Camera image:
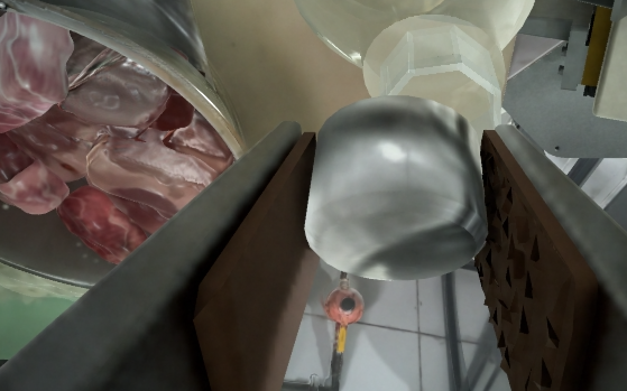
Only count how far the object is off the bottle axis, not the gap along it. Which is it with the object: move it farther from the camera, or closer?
Move it closer to the camera, 2.0 mm.
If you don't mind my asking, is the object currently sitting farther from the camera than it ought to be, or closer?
farther
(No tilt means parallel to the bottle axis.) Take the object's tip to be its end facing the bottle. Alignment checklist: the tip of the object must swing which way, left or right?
left
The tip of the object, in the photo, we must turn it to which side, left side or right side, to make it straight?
left
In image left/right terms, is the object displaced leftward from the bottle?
Yes
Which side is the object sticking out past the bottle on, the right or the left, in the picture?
left
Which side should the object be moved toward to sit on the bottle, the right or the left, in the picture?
right
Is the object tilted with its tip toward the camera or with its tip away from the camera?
It's tilted 15° with its tip toward the camera.
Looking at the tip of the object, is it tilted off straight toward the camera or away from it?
Toward
